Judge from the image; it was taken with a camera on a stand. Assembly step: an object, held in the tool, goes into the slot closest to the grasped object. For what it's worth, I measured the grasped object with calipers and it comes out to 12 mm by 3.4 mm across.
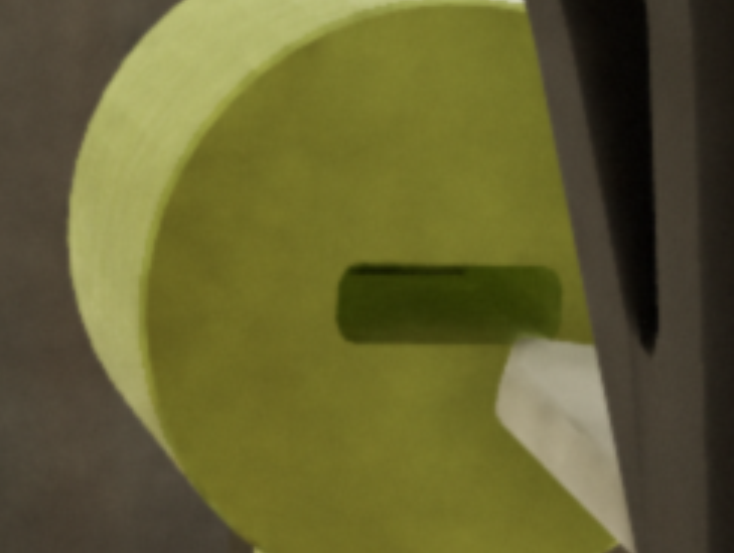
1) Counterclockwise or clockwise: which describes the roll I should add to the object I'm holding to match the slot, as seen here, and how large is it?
Counterclockwise, 7°.
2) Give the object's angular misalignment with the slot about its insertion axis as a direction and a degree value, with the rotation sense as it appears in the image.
clockwise 7 deg
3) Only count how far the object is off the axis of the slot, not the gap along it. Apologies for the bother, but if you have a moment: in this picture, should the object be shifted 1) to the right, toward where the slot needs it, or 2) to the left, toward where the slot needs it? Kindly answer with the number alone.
2
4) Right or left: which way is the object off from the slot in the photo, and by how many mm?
Right, 3 mm
